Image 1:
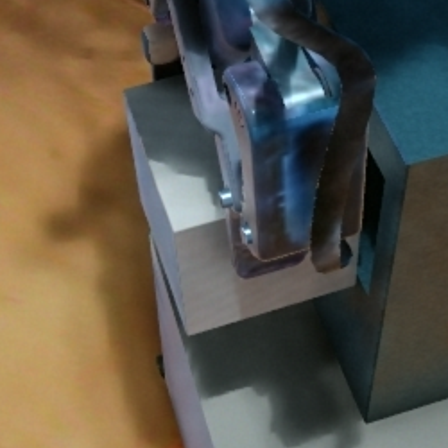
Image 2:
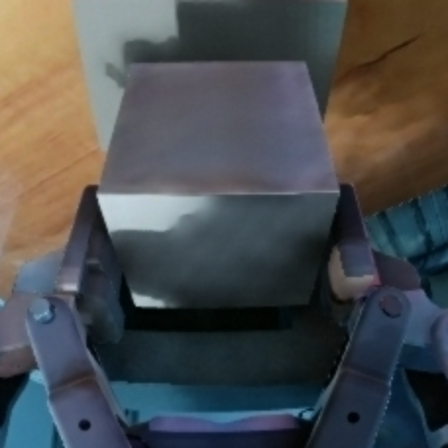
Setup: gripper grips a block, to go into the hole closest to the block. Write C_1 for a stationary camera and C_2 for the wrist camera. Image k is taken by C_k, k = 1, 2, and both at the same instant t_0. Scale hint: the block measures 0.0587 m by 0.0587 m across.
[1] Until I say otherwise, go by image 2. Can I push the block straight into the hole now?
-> No. Shift the block 7.6 mm left and 6.3 mm toward the camera. Then push it straight in.
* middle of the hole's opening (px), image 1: [339, 168]
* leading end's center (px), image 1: [326, 166]
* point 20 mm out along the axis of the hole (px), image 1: [280, 184]
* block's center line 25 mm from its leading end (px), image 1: [254, 186]
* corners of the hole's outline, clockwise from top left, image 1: [310, 37], [385, 179], [368, 296], [303, 159]
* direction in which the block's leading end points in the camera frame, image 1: [0.95, -0.26, 0.19]
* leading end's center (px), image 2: [221, 238]
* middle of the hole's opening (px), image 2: [201, 255]
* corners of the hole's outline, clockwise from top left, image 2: [130, 192], [277, 190], [292, 329], [110, 329]
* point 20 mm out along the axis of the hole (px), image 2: [198, 224]
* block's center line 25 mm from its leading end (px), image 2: [220, 194]
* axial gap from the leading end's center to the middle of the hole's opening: 1.3 mm
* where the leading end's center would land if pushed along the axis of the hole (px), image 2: [221, 240]
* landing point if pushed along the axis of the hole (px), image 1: [330, 165]
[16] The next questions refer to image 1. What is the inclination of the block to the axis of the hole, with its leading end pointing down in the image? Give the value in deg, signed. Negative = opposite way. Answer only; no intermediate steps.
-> -1
